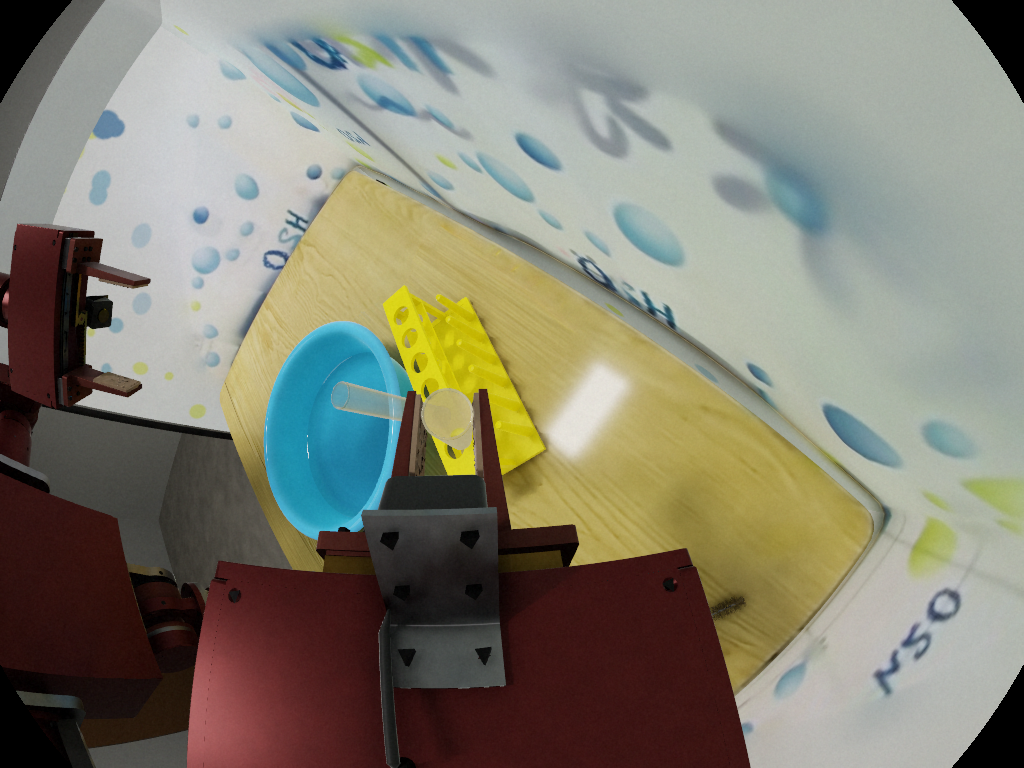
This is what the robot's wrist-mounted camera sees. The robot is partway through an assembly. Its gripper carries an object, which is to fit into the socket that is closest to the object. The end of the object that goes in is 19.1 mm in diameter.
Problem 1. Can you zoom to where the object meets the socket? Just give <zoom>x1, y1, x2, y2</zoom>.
<zoom>380, 370, 510, 500</zoom>
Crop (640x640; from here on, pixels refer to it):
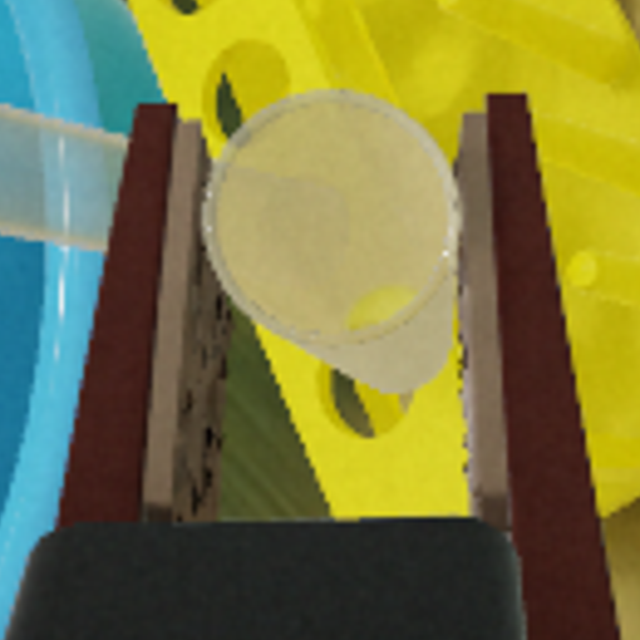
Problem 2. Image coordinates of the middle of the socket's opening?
[365, 379]
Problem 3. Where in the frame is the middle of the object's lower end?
[396, 339]
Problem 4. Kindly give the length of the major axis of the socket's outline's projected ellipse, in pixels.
118
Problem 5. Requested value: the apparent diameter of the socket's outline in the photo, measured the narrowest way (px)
98
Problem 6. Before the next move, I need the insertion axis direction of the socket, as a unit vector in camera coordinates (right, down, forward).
[0.43, 0.19, 0.88]
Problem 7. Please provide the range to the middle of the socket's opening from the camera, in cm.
36.3 cm
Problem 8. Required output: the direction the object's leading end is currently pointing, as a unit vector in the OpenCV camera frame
[-0.10, 0.18, 0.98]
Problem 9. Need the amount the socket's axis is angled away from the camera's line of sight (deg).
34
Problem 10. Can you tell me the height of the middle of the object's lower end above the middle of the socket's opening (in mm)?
9.6
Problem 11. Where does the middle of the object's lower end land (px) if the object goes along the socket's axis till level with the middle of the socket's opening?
[424, 343]
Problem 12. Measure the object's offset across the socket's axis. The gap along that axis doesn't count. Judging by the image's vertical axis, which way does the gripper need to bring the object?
Down
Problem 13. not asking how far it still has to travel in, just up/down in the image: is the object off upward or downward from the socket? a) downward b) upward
b
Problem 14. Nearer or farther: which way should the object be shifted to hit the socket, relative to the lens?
Farther
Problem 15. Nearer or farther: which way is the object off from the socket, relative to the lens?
Nearer
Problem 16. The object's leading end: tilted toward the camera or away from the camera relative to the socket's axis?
Away
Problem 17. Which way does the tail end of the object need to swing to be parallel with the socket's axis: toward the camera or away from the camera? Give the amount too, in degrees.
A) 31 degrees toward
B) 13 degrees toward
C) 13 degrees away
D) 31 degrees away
D
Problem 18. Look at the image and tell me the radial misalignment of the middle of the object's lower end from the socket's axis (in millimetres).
14.2
